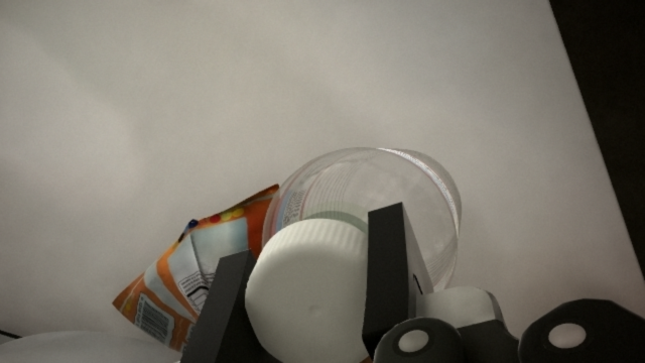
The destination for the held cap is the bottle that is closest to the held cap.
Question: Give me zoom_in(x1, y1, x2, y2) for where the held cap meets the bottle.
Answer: zoom_in(150, 73, 440, 363)
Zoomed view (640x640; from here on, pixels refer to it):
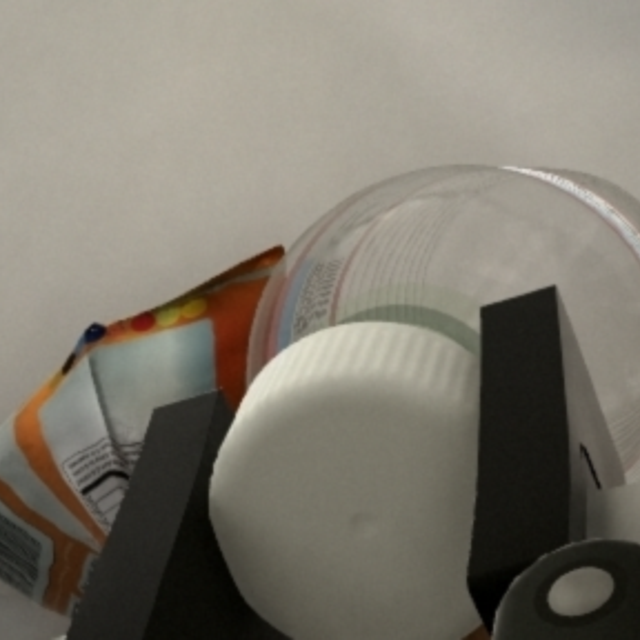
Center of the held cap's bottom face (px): (381, 464)
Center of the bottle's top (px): (400, 423)
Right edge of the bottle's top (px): (520, 428)
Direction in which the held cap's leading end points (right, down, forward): [0.13, -0.29, 0.95]
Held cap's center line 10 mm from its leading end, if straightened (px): (353, 488)
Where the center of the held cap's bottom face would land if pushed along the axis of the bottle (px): (454, 401)

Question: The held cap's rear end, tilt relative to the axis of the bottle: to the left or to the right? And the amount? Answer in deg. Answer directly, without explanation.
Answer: Right, 5°

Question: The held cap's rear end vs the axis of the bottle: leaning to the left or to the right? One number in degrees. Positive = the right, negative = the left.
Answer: 5

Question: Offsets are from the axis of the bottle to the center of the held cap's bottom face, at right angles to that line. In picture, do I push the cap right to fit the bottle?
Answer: No

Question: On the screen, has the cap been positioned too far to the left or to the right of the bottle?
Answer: It has been positioned too far to the right.

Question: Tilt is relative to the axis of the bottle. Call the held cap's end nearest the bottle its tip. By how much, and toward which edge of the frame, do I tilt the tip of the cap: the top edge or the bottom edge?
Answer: 15° toward the bottom edge

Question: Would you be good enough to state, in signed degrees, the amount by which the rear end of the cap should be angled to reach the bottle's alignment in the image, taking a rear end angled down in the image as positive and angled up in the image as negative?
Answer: -15°

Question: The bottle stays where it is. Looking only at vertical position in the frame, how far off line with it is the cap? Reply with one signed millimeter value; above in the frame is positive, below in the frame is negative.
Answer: +2.9 mm
